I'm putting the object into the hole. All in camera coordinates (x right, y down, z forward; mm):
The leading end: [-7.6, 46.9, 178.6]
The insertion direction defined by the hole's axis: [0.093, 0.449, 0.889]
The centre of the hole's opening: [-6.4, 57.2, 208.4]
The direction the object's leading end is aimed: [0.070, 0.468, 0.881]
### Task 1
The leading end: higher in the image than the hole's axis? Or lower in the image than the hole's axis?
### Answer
lower
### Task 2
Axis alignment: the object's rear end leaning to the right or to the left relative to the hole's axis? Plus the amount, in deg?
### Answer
right, 1°
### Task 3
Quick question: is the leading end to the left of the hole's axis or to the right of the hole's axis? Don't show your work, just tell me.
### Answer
right
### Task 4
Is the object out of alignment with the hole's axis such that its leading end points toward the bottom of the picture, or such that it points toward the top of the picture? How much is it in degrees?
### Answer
down, 1°
